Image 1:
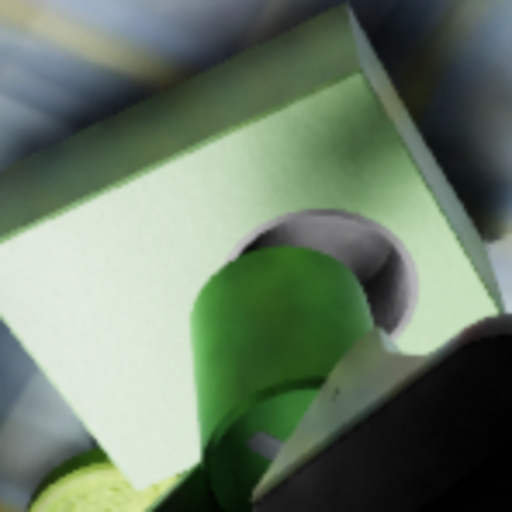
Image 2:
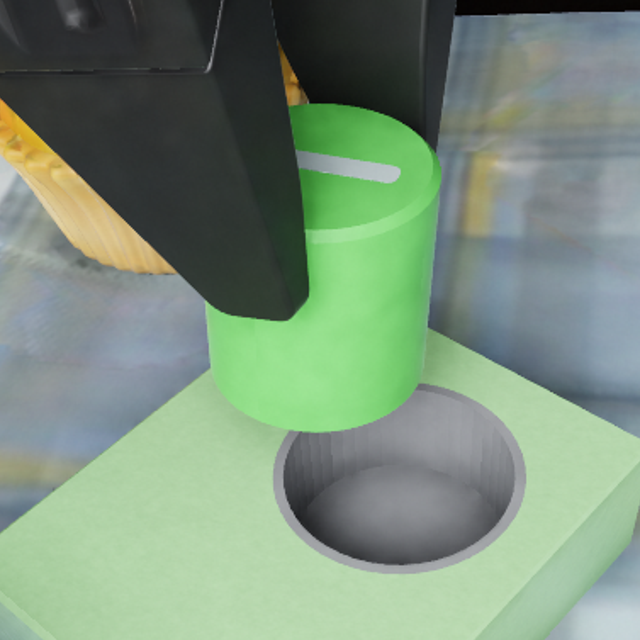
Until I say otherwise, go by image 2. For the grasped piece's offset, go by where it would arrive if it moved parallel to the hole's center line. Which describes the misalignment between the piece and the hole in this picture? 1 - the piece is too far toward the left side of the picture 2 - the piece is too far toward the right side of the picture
1
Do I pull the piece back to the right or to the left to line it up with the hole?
right
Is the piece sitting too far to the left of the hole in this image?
Yes
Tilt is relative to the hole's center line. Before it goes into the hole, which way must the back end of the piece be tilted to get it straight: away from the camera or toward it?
The back end must be tilted 3° toward the camera.
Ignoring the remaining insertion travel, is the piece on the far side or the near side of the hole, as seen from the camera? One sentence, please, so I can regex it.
It is on the far side.
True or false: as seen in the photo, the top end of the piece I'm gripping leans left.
False
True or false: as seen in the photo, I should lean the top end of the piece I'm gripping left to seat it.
True
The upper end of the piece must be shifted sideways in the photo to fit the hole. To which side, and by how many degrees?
Left, 4°
